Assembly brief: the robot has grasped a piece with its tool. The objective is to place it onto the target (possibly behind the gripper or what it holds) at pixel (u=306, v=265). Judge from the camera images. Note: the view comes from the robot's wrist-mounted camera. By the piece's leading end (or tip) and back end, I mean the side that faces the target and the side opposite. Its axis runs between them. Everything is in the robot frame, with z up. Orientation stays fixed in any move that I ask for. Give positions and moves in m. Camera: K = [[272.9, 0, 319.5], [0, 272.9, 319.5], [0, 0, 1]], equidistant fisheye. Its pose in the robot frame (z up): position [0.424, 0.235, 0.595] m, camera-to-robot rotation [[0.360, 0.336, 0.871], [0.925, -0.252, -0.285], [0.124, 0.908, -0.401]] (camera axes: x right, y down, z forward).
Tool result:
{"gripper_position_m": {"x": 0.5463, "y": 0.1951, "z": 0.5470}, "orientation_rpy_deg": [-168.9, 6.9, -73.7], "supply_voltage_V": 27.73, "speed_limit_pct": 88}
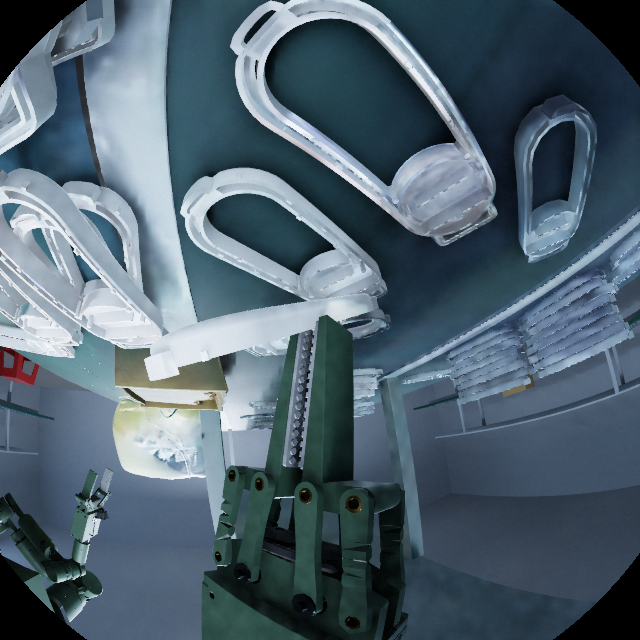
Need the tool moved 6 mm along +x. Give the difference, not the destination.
{"x": 0.0060, "y": 0.0000, "z": 0.0000}
